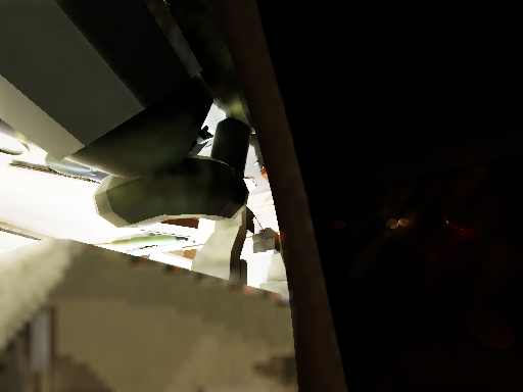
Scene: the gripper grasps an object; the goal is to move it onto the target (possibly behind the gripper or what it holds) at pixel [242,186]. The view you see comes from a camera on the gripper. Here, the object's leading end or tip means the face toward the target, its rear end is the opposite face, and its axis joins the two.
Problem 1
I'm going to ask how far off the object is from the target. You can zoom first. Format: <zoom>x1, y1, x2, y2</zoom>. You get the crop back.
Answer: <zoom>180, 150, 290, 260</zoom>
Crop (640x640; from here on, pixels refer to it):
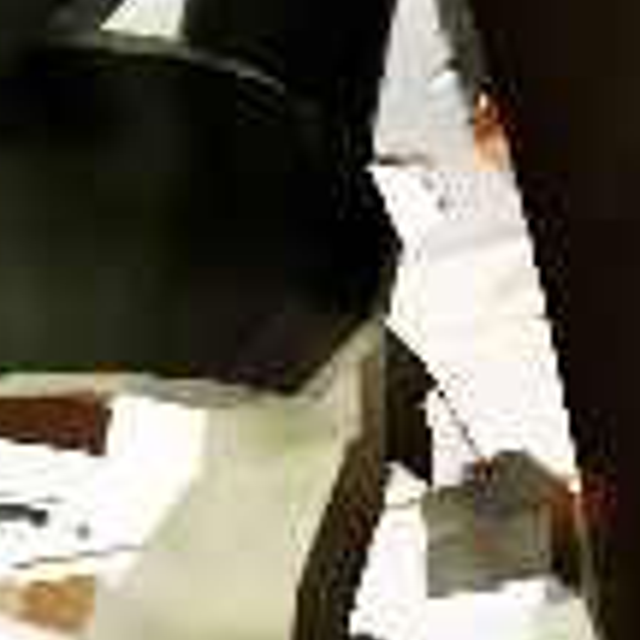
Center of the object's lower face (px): (395, 426)
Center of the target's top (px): (364, 210)
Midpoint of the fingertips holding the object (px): (424, 403)
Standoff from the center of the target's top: 32.0 mm
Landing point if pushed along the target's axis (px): (397, 214)
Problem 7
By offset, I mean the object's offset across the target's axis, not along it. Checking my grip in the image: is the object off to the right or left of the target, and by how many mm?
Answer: Right, 4.5 mm
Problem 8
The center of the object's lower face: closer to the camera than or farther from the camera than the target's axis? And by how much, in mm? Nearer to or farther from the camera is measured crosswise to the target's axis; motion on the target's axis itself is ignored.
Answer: Farther, 0.7 mm
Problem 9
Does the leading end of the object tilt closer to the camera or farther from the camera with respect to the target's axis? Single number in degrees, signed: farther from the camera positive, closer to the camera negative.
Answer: 1
